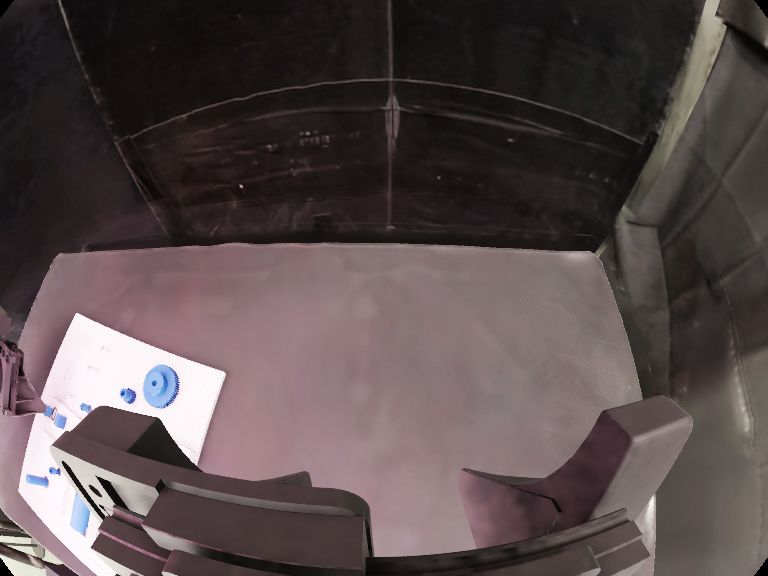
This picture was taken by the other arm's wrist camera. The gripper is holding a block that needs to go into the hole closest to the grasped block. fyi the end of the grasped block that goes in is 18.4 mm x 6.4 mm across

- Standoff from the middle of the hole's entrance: 3.3 mm
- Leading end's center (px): (51, 413)
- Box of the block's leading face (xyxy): [48, 407, 53, 418]
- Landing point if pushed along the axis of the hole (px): (52, 413)
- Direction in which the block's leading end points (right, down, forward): [-0.02, 0.64, 0.77]

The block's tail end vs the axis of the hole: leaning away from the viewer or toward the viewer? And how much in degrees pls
Unclear from this view: probably between 5 degrees toward and 24 degrees away. A closer look or another angle would help.

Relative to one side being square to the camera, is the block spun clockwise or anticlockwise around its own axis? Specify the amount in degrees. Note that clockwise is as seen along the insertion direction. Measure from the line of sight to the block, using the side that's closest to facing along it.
Can't tell exactly from this view: somewhere between 45 degrees clockwise and 2 degrees clockwise. A closer look or another angle would help.

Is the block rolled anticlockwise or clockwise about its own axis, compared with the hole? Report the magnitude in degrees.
Hard to tell from this view: somewhere between 10 degrees clockwise and 33 degrees anticlockwise. I'd look again from closer, or from another side.
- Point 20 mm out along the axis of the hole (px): (45, 410)

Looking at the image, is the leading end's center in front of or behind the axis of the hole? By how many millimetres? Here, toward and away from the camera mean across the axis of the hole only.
Hard to tell from this view: probably between 3.0 mm behind and 17.0 mm behind. A closer look or another angle would help.
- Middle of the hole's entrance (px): (54, 413)
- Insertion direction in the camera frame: [0.00, 0.53, 0.85]

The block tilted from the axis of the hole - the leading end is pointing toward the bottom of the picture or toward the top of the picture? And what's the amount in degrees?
Unclear from this view: somewhere between 7 degrees up and 22 degrees down. A closer look or another angle would help.
